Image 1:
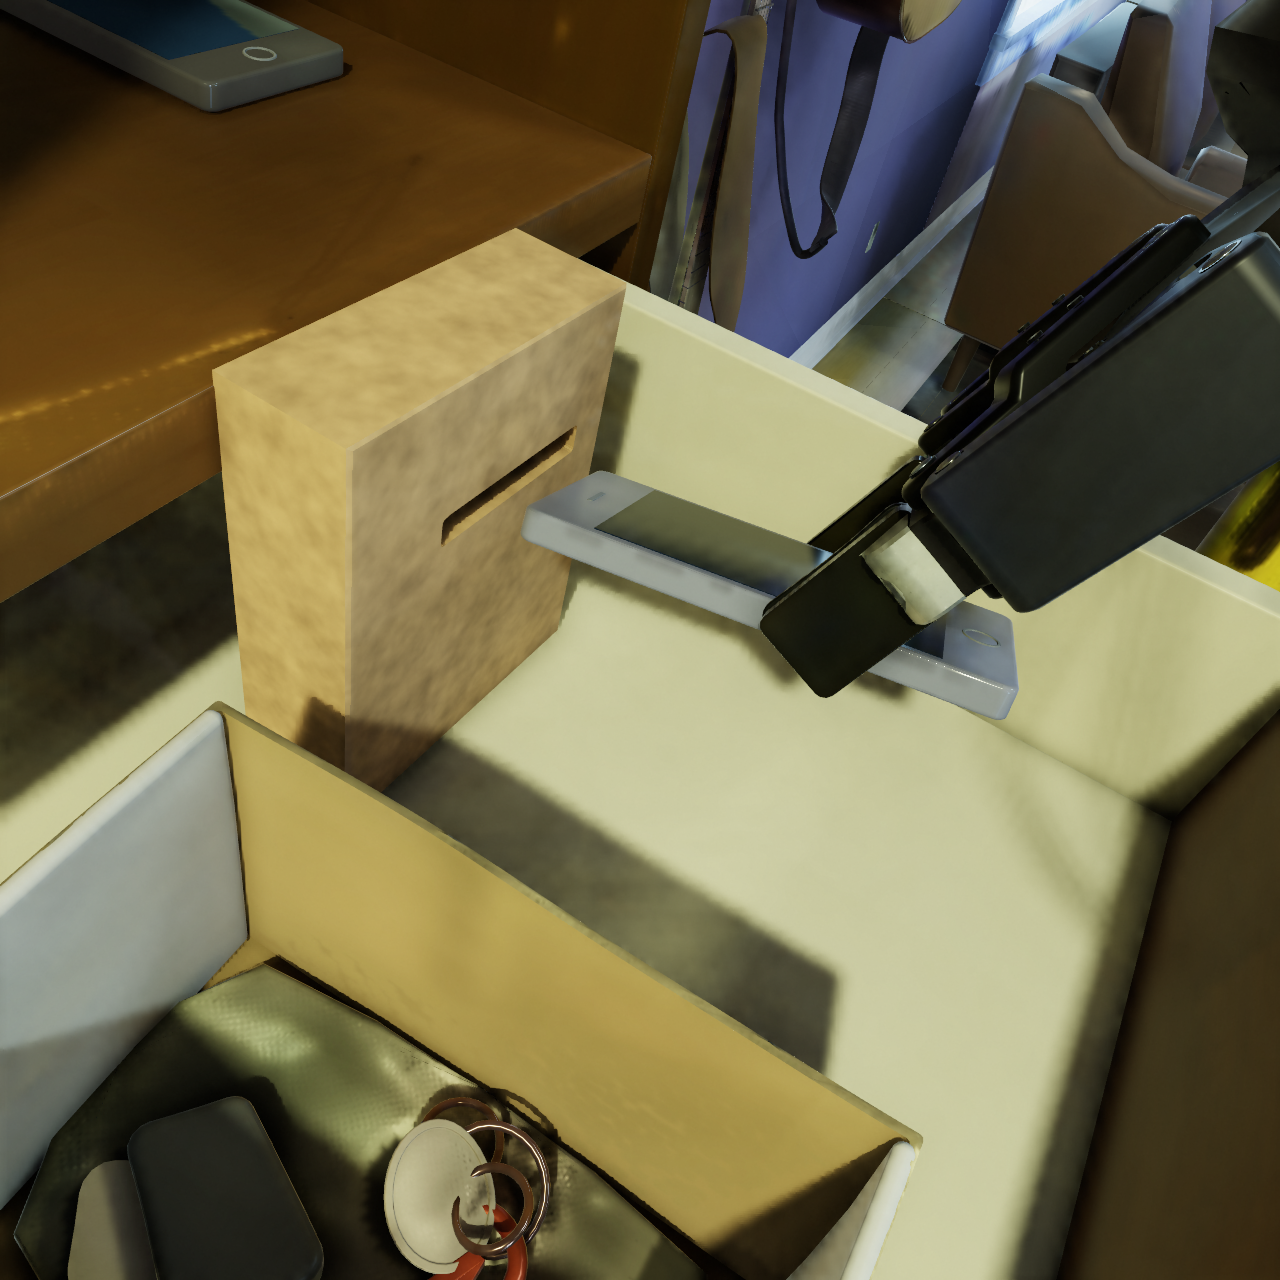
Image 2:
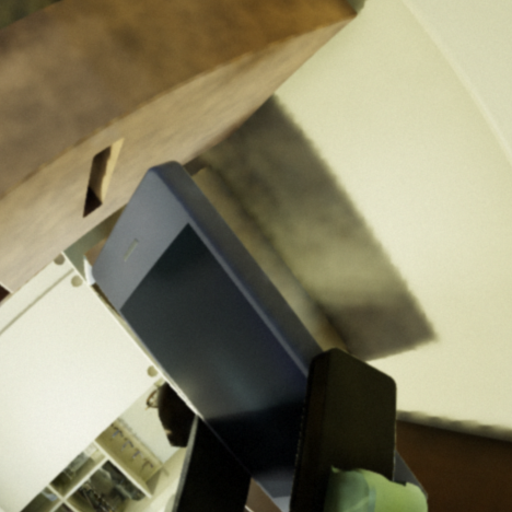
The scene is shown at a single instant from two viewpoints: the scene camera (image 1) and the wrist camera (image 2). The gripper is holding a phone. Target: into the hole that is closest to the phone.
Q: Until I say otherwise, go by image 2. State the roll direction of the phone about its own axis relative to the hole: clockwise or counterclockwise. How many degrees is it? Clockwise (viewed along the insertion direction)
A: 22° clockwise
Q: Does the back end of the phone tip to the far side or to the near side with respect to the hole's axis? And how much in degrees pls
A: 10° to the near side
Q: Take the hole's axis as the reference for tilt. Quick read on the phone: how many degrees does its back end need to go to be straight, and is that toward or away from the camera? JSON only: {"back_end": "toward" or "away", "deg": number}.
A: {"back_end": "away", "deg": 10}
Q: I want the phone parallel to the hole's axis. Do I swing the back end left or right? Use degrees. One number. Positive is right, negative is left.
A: +1
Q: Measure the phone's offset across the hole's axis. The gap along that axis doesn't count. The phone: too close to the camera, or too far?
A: Too close
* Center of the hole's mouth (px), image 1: (512, 482)
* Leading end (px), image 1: (560, 499)
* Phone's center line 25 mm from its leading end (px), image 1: (657, 535)
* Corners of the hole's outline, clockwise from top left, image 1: (443, 519), (577, 423), (572, 450), (440, 548)
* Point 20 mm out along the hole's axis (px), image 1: (581, 521)
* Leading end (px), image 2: (123, 219)
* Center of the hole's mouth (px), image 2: (98, 185)
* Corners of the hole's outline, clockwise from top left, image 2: (93, 156), (124, 136), (102, 204), (82, 219)
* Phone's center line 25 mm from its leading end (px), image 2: (178, 292)
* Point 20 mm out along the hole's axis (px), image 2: (141, 241)
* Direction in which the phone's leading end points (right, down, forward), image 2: [-0.60, -0.79, -0.13]
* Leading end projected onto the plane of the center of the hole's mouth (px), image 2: (96, 184)
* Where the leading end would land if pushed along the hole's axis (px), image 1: (518, 475)
